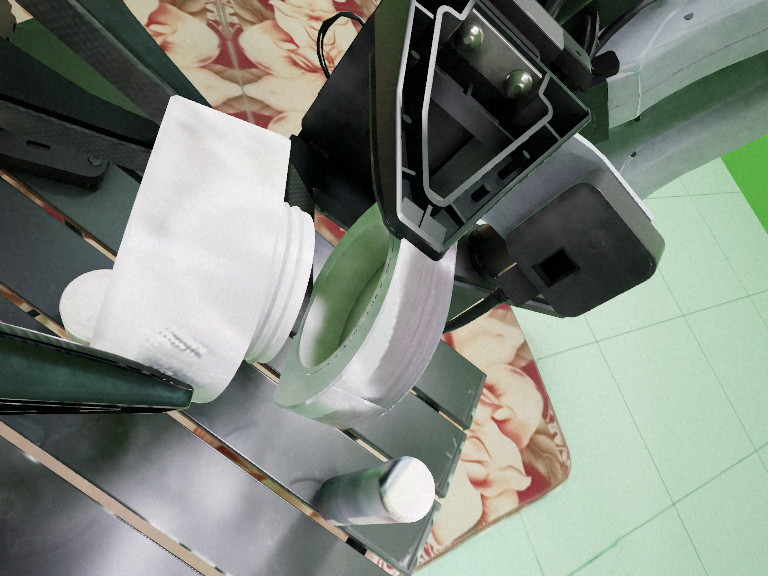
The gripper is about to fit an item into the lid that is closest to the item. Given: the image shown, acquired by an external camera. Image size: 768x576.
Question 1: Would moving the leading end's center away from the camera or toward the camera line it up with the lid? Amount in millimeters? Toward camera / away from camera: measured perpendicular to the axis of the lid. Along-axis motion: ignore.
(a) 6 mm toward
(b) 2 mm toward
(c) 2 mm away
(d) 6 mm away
b
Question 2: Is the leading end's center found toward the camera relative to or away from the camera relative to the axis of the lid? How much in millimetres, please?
Away, 2 mm
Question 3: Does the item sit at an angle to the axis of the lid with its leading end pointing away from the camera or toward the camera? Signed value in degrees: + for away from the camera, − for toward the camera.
+5
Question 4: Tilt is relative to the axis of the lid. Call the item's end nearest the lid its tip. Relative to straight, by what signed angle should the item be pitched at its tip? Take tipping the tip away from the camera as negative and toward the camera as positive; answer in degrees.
+5°
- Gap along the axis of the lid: 13 mm
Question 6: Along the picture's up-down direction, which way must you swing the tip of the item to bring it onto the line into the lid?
Downward
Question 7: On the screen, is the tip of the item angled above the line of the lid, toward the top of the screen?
Yes
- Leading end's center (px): [281, 286]
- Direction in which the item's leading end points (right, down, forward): [0.85, 0.27, 0.45]
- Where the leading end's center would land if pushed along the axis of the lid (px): [328, 310]
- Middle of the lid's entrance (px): [340, 292]
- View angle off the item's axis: 75°
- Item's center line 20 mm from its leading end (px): [192, 260]
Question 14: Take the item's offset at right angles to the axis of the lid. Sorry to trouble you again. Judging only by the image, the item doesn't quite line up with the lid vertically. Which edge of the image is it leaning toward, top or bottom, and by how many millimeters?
Bottom, 5 mm
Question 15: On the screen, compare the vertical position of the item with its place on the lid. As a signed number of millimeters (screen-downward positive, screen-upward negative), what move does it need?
-5 mm
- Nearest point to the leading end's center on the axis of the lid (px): [294, 267]
